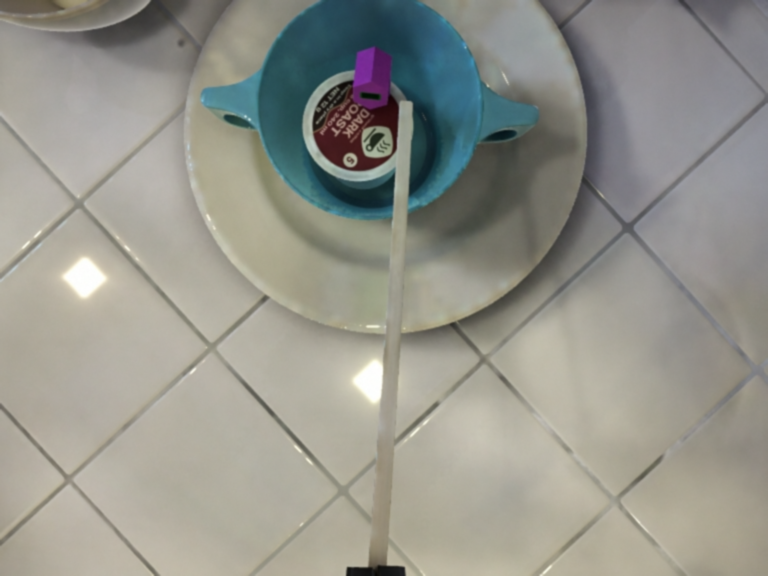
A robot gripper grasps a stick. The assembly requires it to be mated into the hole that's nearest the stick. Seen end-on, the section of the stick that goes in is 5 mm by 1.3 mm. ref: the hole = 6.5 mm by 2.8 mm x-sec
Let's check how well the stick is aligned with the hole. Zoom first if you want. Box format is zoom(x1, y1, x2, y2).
zoom(310, 50, 460, 200)
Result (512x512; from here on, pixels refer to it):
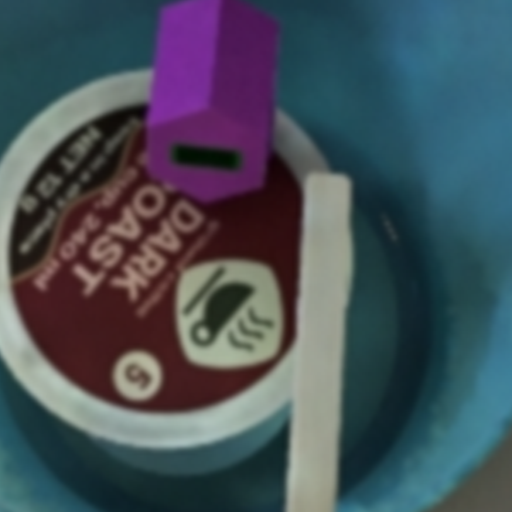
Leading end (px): [328, 177]
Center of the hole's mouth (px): [206, 157]
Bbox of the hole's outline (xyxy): [176, 145, 236, 169]
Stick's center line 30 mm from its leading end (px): [312, 421]
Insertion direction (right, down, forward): [0.08, -0.94, 0.33]
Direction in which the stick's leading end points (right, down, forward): [0.07, -0.95, 0.32]
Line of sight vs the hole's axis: 49°
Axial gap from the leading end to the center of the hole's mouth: 4.9 mm
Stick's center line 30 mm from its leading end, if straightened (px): [309, 419]
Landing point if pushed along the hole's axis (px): [331, 140]

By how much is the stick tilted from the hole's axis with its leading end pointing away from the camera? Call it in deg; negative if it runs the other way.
-1

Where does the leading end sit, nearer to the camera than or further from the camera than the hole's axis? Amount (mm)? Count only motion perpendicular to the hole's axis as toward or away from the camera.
Nearer, 4.7 mm

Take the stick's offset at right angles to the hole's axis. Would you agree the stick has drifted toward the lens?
Yes
